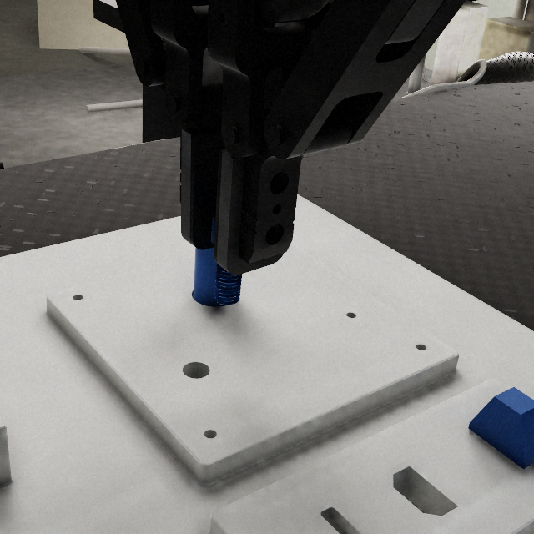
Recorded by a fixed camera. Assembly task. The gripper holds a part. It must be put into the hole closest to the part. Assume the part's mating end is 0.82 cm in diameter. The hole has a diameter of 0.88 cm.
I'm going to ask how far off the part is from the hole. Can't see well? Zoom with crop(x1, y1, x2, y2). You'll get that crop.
crop(140, 220, 310, 390)
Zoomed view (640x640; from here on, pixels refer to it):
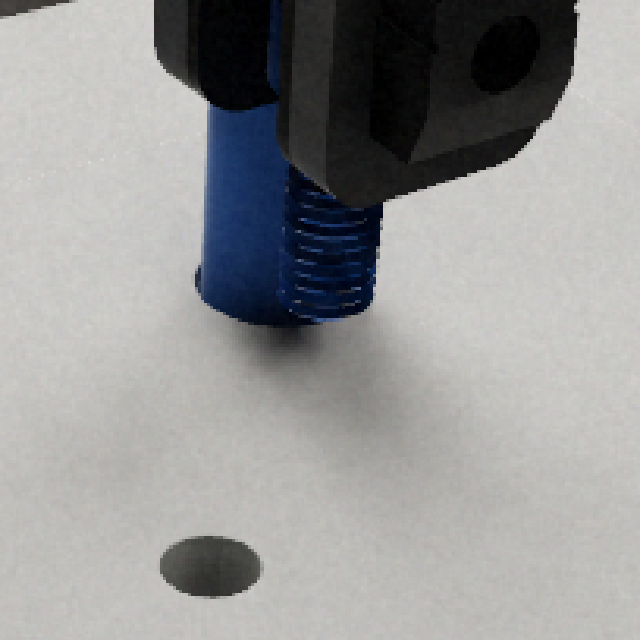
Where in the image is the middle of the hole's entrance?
(210, 565)
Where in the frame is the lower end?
(325, 298)
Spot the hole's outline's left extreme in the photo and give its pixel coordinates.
(160, 563)
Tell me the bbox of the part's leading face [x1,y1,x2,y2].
[277, 273, 373, 323]
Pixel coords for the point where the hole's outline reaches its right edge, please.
(261, 567)
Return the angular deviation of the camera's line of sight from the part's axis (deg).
59 degrees
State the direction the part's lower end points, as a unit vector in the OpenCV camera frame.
[-0.10, 0.88, 0.47]
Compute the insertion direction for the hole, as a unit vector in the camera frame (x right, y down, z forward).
[-0.08, 0.88, 0.48]
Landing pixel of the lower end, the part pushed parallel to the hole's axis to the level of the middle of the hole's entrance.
(308, 562)
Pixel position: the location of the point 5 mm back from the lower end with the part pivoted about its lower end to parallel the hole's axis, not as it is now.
(328, 246)
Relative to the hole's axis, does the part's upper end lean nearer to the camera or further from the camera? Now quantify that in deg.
0 degrees
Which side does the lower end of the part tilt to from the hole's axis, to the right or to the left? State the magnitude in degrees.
Left, 1 degree
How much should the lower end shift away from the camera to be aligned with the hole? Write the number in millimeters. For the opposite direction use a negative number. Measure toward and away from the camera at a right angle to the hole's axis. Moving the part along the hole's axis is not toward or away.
-1.1
